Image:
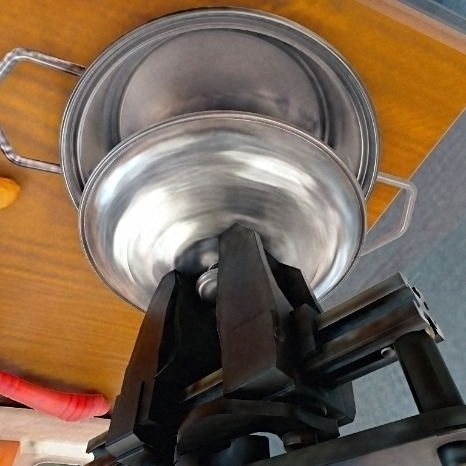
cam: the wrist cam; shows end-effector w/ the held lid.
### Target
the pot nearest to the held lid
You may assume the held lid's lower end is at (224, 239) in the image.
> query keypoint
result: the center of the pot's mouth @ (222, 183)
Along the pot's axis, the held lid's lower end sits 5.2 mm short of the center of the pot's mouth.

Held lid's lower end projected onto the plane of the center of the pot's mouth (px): (224, 230)
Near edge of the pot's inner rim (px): (217, 14)

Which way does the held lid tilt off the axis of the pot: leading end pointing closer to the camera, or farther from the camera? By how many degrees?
0°
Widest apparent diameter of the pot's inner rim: 309 px
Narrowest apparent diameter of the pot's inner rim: 267 px

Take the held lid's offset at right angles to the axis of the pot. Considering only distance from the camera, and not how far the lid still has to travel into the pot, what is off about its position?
It is too far from the camera
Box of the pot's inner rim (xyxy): [66, 17, 375, 284]
